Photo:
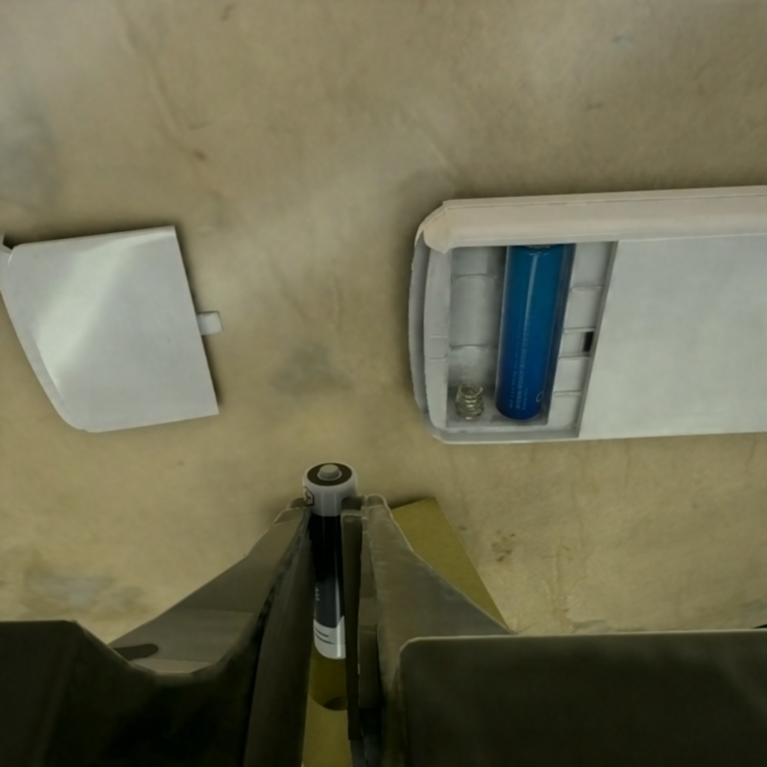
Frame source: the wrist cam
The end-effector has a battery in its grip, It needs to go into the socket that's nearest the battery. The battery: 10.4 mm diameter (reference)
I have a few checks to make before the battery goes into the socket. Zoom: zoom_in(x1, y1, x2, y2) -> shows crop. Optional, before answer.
zoom_in(170, 410, 510, 750)
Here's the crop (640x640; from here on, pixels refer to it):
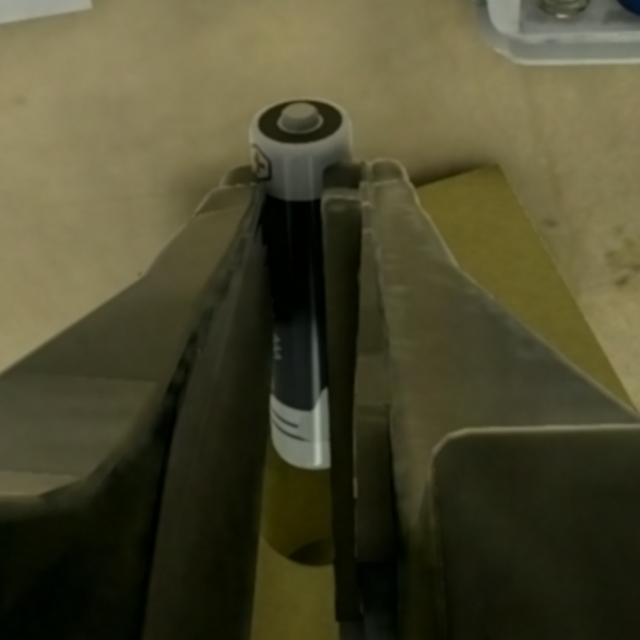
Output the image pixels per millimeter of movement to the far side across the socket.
8.3
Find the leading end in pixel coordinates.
(318, 438)
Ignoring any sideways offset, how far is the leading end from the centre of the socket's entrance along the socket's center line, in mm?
5.2 mm
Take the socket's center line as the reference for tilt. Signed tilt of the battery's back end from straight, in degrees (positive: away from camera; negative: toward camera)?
+17.3°
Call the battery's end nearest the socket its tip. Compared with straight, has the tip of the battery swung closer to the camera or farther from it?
closer
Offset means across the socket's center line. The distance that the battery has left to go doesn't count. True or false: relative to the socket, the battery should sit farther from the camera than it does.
False
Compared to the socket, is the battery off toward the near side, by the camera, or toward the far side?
Toward the far side, 4.6 mm.
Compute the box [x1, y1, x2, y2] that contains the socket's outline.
[253, 436, 388, 566]
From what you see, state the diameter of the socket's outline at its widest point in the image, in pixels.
137
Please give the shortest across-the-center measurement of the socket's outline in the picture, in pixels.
128
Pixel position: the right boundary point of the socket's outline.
(388, 491)
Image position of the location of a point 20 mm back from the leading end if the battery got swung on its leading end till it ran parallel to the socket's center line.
(310, 340)
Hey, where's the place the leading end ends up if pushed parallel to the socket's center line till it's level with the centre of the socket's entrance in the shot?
(320, 461)
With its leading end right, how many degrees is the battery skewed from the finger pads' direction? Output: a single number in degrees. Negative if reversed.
0.0
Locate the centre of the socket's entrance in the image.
(321, 498)
